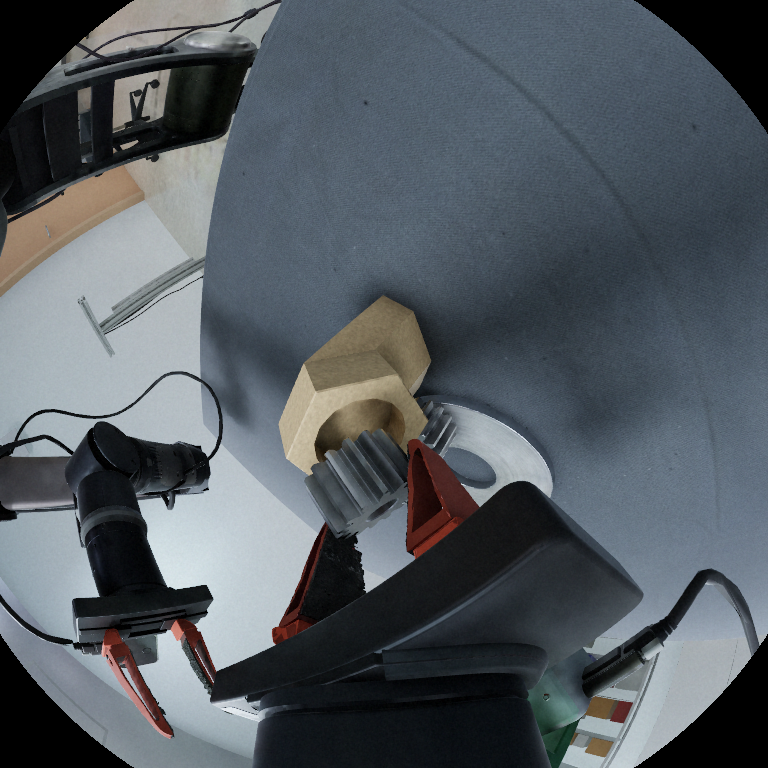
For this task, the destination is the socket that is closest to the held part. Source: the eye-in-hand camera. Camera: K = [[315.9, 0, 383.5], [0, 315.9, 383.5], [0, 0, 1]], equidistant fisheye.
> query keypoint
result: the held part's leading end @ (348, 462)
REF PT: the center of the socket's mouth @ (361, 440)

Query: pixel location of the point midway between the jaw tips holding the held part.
(371, 479)
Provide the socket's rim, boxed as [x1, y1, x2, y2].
[314, 399, 405, 474]
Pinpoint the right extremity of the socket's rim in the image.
(404, 418)
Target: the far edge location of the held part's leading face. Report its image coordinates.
(354, 477)
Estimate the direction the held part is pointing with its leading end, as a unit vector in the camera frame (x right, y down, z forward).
[-0.57, -0.66, 0.49]
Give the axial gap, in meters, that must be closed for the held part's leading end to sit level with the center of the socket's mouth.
0.0094 m
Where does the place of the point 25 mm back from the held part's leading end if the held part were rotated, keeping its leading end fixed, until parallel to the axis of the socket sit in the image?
(369, 506)
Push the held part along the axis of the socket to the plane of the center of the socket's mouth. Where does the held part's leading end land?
(341, 448)
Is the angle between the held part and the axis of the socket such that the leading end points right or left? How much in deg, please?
left, 8.1 deg
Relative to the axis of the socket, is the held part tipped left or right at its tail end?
right
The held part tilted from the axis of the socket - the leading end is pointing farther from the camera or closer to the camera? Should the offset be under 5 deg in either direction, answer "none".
closer
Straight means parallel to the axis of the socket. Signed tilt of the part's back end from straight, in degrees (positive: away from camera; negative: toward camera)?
+21.3°
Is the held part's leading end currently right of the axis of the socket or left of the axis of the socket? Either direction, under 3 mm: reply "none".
left
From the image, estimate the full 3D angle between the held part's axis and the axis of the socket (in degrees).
22.7 deg
